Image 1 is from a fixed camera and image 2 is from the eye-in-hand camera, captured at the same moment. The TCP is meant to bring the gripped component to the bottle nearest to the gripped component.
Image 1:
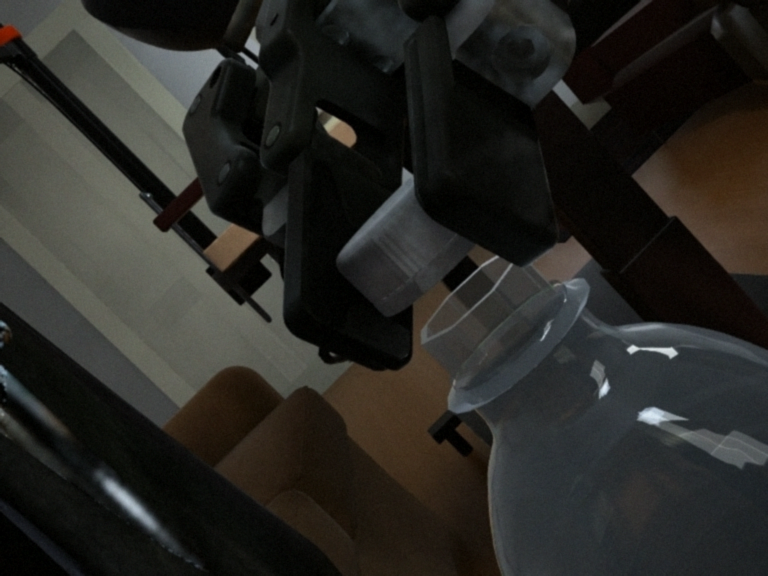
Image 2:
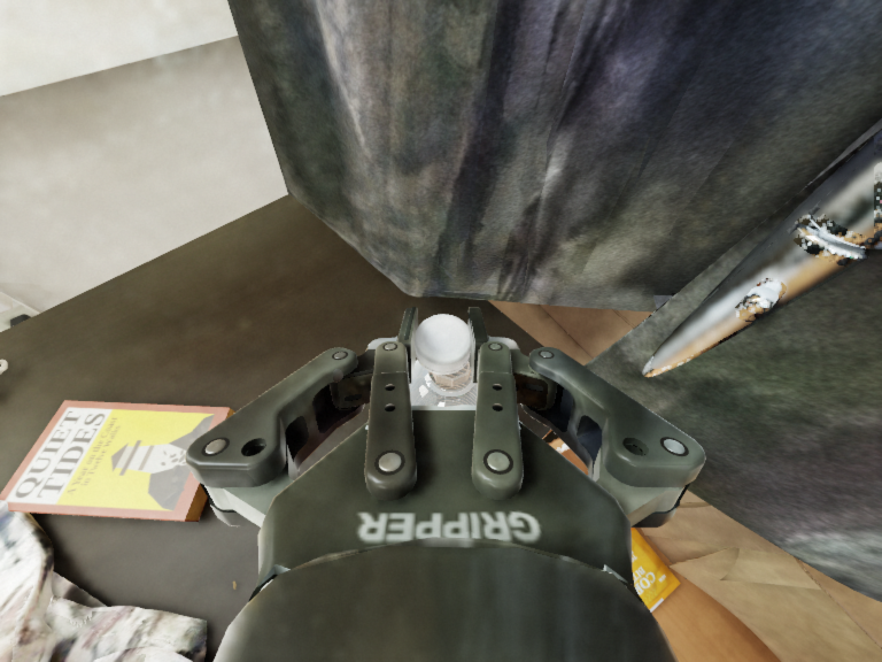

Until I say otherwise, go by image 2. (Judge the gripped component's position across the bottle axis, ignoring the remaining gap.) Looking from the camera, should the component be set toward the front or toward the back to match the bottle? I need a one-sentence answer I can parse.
It should be set toward the front.

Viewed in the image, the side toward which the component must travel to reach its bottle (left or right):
Right
